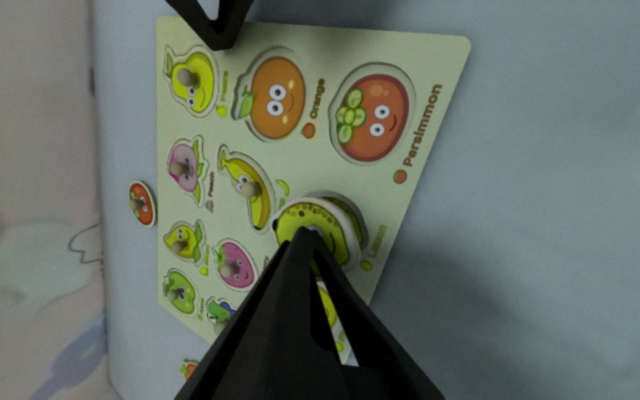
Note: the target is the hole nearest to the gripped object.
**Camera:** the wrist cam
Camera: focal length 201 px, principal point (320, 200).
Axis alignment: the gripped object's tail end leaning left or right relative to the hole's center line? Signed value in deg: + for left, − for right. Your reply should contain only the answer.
2

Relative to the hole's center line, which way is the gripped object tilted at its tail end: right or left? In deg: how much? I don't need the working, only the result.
Left, 2 deg

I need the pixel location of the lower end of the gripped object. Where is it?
(313, 238)

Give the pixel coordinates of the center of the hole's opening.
(326, 226)

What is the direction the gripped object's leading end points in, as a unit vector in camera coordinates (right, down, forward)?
[0.42, -0.14, 0.90]

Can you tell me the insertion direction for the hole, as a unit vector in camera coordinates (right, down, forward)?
[0.38, -0.19, 0.90]

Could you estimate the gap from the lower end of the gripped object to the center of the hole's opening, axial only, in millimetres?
21.6 mm

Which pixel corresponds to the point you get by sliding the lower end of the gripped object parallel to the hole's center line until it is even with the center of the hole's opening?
(326, 226)
